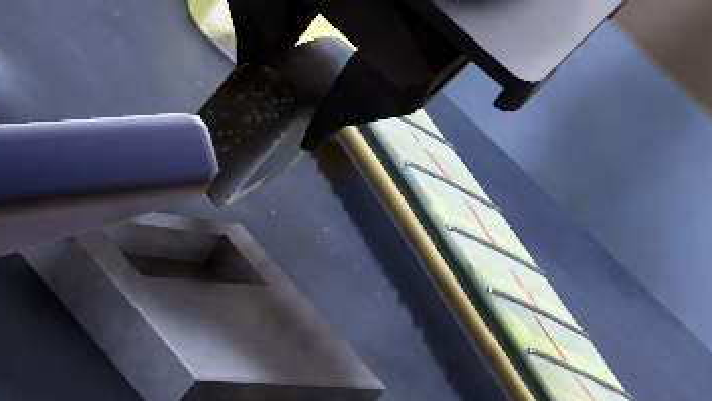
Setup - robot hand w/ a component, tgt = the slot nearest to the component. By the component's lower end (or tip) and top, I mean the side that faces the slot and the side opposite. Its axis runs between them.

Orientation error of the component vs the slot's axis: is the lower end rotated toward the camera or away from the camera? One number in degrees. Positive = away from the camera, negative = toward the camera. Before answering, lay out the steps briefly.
Lower end at [230, 164]
30 mm back along its center line: [303, 77]
If it were straight, that would be at [303, 76]
The difference has a component of 0.4 px toward the camera
At about 1.04 px/mm, that's 0.4 / 1.04 = 0.4 mm
Its top leans asin(0.4 / 30) = 1° that way, so its lower end points away from the camera
Final answer: 1
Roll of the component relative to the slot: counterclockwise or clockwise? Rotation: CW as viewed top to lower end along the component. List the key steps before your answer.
Across its lower end, its midline runs from [201, 137] to [258, 190]
Matched to the slot, that would run from [207, 137] to [253, 190]
So it's rolled about 18° counterclockwise
Final answer: counterclockwise
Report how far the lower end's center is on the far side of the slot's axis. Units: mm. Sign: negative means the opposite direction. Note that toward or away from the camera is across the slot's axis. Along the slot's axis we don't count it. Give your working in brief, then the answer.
Lower end at [230, 164], slot at [185, 254]
Gap along the axis ≈ 26.4 mm
Pushed straight in, it lands at [167, 239]
Its miss has a component of 0.2 px away from the camera
Scale that way ≈ 1.27 px/mm
Offset = 0.2 / 1.27 = 0.2 mm
Final answer: 0.2
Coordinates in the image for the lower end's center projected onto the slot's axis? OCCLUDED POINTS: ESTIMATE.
[248, 179]
